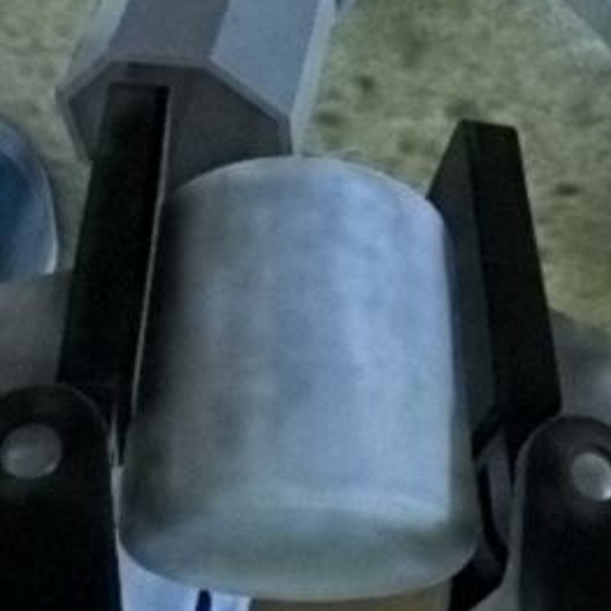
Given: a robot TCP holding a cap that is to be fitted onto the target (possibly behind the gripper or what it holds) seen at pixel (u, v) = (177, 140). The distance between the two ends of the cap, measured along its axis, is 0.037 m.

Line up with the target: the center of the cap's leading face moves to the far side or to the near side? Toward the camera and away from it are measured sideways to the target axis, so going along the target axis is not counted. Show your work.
Leading end at [301, 239], target at [177, 140]
Gap along the axis ≈ 7.7 mm
Pushed straight on, it lands at [312, 188]
Its miss has a component of 10.7 px to the far side
Scale that way ≈ 5.04 px/mm
Offset = 10.7 / 5.04 = 2.1 mm
Answer: Near side

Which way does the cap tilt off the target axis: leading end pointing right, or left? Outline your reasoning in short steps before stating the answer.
Leading end at [301, 239]
30 mm back along its center line: [293, 493]
If it were straight, that would be at [248, 486]
The difference has a component of 45.8 px right
At about 10.09 px/mm, that's 45.8 / 10.09 = 4.5 mm
Its rear end leans asin(4.5 / 30) = 9° that way, so its leading end points left
Answer: Left

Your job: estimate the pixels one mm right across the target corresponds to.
8.4

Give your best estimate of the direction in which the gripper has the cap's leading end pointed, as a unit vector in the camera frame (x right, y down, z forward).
[0.00, -0.79, 0.61]
